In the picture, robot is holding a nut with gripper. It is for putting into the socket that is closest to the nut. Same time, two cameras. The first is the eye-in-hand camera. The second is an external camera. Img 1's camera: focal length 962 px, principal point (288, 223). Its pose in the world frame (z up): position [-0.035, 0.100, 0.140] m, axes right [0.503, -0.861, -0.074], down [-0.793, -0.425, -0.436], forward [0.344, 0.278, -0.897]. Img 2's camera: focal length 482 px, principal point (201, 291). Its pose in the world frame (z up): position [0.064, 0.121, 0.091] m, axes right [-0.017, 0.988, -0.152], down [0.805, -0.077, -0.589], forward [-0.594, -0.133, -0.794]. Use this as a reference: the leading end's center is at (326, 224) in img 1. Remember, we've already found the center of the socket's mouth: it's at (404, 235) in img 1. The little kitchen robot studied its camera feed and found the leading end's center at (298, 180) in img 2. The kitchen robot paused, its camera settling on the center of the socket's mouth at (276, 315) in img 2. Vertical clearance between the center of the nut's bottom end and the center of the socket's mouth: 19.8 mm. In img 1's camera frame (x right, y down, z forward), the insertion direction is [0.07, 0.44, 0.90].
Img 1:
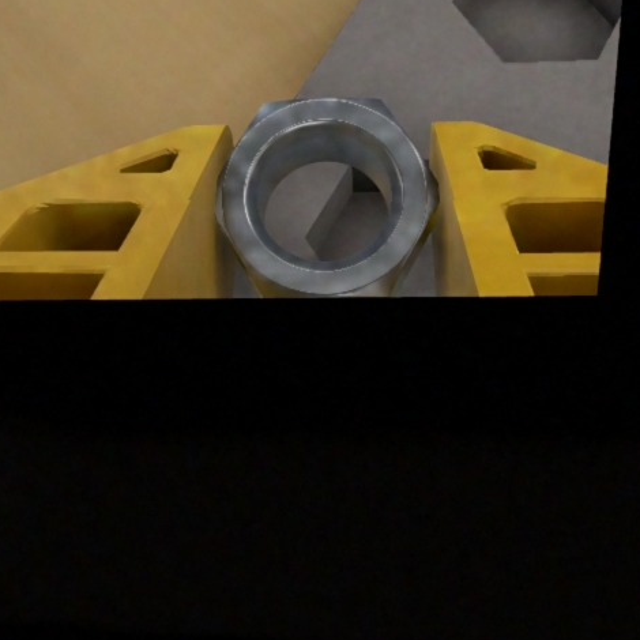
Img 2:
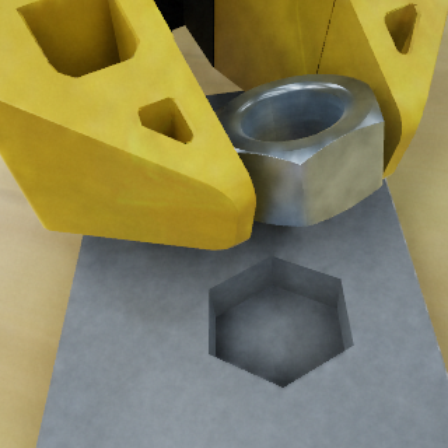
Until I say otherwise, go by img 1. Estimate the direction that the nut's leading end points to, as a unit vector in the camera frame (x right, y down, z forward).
[0.07, 0.28, 0.96]

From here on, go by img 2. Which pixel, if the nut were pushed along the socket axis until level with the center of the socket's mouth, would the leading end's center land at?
(297, 261)

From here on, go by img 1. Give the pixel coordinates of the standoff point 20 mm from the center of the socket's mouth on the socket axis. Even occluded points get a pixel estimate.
(409, 163)

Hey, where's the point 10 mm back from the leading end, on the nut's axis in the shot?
(324, 198)

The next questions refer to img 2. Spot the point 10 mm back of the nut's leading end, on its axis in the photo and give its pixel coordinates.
(291, 119)

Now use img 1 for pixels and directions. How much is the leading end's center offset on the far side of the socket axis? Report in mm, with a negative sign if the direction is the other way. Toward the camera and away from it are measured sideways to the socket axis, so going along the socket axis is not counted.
-7.9

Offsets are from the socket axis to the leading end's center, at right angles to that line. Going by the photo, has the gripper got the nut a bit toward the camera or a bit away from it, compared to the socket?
A bit toward the camera, 7.9 mm.

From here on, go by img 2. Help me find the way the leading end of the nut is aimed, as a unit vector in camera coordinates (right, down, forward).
[0.24, 0.69, 0.69]

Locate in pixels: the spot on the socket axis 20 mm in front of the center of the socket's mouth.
(272, 237)

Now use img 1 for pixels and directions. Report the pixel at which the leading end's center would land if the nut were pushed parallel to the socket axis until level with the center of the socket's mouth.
(332, 288)

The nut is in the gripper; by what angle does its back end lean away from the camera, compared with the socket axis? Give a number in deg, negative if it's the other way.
-10

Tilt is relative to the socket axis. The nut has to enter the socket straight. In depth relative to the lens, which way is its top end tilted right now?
Toward the lens
